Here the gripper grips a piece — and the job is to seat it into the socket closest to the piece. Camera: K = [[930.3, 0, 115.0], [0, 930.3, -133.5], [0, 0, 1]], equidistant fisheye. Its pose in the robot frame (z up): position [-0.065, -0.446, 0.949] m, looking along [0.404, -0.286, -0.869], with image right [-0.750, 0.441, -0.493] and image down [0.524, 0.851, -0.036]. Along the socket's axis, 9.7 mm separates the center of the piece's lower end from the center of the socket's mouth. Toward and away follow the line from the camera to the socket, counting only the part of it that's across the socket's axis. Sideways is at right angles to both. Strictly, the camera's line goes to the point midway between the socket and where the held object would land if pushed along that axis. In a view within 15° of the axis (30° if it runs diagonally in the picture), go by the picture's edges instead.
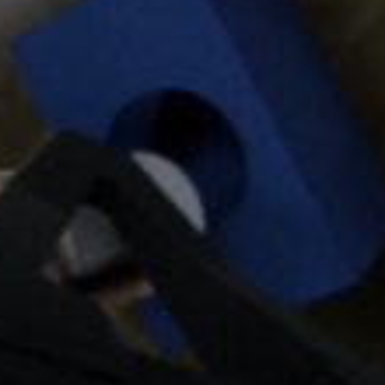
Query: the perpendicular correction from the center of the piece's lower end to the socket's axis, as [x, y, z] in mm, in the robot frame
[-4.7, -6.9, 0.0]
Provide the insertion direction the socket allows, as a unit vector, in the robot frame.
[0.00, 0.00, -1.00]
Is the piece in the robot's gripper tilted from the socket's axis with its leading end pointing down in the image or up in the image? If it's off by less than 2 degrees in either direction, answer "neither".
down
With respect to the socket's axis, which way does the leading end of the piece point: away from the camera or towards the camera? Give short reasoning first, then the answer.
Leading end at [146, 221]
20 mm back along its center line: [74, 239]
If it were straight, that would be at [89, 255]
The difference has a component of 5.7 px away from the camera
At about 4.8 px/mm, that's 5.7 / 4.8 = 1.2 mm
Its tail end leans asin(1.2 / 20) = 3° that way, so its leading end points towards the camera
Answer: towards
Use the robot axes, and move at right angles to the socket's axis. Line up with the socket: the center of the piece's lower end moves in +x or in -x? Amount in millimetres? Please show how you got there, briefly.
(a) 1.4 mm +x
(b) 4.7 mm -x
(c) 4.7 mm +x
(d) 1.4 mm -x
Move down in the image ≈ -6.4 mm, along [-0.08, 1.00, 0.00]
Move away from the camera ≈ -5.2 mm, along [1.00, 0.08, 0.00]
x: -6.4 × -0.08 + -5.2 × 1.0 = -4.7 mm
Answer: b
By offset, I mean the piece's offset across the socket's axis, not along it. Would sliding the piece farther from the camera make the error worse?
Yes
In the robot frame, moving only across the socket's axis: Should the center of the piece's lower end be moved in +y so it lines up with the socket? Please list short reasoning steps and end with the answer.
Move down in the image ≈ -6.4 mm, along [-0.08, 1.00, 0.00]
Move away from the camera ≈ -5.2 mm, along [1.00, 0.08, 0.00]
y: -6.4 × 1.0 + -5.2 × 0.08 = -6.8 mm
Answer: no
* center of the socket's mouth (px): [173, 165]
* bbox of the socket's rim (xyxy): [104, 88, 247, 240]
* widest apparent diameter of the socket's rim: 157 px
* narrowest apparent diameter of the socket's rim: 137 px
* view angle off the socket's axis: 30 degrees
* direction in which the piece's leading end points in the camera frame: [0.61, 0.14, 0.78]
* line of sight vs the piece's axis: 38 degrees
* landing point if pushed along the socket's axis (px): [170, 206]
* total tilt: 11 degrees
